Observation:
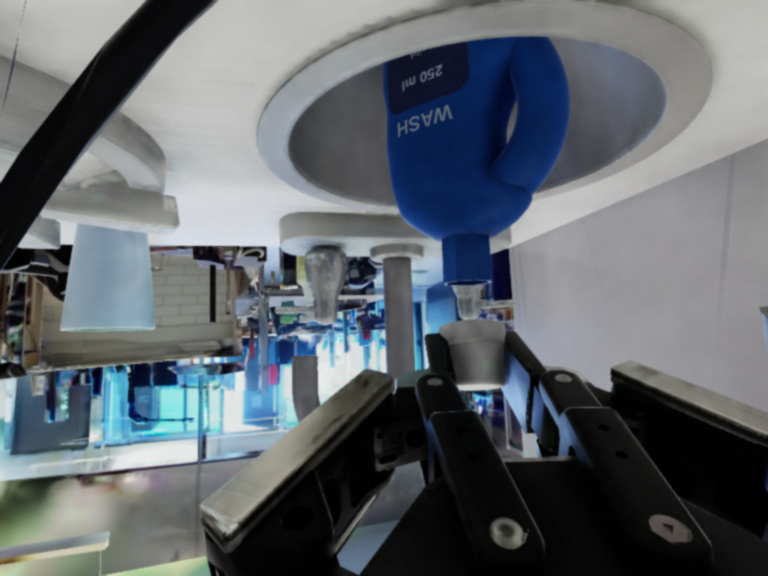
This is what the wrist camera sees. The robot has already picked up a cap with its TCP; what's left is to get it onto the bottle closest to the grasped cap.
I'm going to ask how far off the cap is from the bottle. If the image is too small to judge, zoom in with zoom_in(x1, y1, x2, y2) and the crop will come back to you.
zoom_in(410, 220, 610, 420)
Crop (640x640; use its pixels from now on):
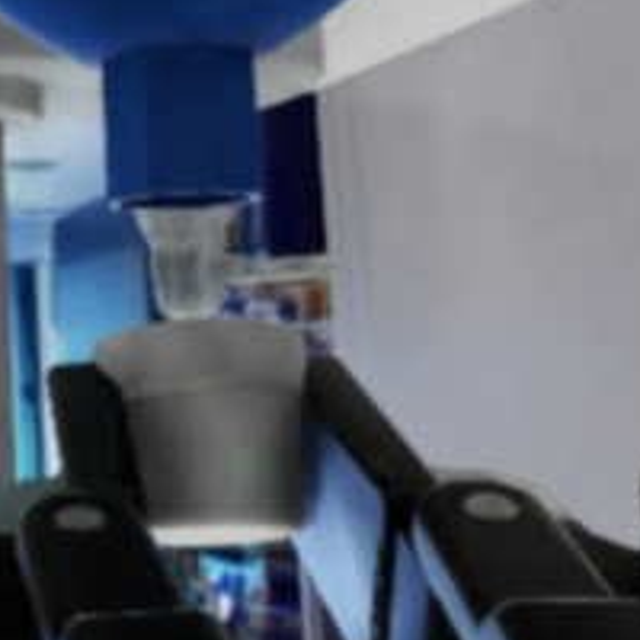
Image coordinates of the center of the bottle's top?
[184, 202]
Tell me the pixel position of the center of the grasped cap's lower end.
[195, 344]
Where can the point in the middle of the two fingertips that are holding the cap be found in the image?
[189, 426]
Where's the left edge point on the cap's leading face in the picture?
[90, 350]
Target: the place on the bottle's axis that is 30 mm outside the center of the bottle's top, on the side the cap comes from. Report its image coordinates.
[198, 441]
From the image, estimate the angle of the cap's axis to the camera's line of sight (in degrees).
76°
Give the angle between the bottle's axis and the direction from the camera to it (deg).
83°
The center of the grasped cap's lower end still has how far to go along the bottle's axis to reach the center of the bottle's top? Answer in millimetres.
18.1 mm
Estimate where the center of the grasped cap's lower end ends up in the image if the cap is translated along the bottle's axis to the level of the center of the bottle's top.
[186, 197]
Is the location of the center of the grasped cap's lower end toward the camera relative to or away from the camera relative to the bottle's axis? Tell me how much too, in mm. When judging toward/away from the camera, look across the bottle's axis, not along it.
Hard to tell from this view: somewhere between 12.0 mm toward and 3.0 mm away. I'd look again from closer, or from another side.
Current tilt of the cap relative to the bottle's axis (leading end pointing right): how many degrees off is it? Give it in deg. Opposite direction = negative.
-1
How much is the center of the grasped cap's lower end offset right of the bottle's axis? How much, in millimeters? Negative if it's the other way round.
0.3
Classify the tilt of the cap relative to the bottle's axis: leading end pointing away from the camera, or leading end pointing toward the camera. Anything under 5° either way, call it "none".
away
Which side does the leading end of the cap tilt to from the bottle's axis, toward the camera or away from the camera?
away
